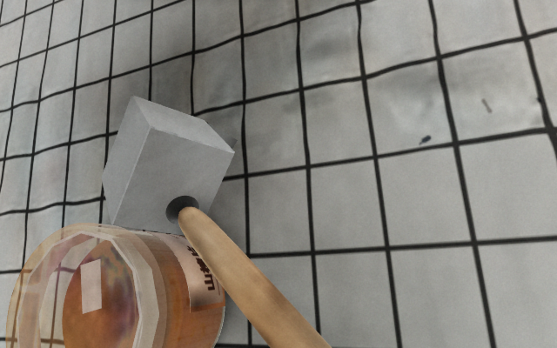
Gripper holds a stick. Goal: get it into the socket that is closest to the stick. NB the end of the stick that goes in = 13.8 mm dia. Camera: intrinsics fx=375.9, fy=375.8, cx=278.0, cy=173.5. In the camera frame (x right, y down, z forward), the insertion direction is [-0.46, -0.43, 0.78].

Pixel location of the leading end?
(184, 212)
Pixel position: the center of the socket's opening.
(182, 210)
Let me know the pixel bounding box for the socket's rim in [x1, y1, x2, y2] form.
[165, 195, 199, 224]
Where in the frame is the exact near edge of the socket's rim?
(176, 197)
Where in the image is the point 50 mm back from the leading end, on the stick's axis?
(257, 296)
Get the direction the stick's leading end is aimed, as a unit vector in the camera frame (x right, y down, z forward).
[-0.65, -0.56, 0.51]
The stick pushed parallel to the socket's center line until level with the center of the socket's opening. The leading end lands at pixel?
(182, 208)
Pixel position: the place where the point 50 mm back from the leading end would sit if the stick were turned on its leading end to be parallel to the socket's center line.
(225, 289)
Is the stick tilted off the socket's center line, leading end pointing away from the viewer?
No
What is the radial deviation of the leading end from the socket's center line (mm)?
0.9 mm
